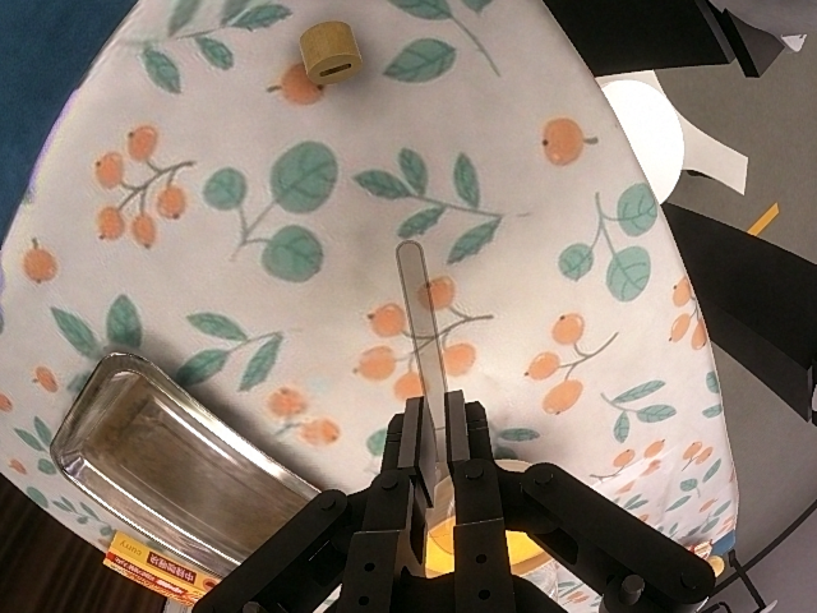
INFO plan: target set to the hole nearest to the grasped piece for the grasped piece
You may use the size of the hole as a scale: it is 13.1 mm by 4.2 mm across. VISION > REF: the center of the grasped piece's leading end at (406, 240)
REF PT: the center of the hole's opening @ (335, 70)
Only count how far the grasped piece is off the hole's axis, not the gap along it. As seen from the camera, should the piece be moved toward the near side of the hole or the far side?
near
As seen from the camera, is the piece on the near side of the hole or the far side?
far
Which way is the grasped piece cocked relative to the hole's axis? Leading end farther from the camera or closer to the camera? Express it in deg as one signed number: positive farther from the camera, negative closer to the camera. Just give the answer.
7
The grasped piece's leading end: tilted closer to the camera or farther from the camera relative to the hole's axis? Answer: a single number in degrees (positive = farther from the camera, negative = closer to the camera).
7
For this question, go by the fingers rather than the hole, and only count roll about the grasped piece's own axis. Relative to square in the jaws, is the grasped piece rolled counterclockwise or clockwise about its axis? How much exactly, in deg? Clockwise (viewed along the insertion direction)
15° clockwise
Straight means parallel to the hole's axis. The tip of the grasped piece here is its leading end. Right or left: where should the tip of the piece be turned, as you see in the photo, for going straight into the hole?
left
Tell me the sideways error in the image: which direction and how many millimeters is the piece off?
Right, 7.3 mm
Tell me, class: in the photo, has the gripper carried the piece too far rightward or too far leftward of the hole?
It has carried it too far rightward.
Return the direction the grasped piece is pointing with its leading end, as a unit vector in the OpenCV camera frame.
[-0.18, -0.98, 0.04]
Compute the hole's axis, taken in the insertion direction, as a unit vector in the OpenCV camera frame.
[-0.29, -0.95, -0.08]
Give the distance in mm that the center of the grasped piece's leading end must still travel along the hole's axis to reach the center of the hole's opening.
74.4 mm
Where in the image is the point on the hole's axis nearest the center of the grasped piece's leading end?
(387, 244)
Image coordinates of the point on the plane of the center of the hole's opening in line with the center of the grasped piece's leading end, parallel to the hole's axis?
(355, 73)
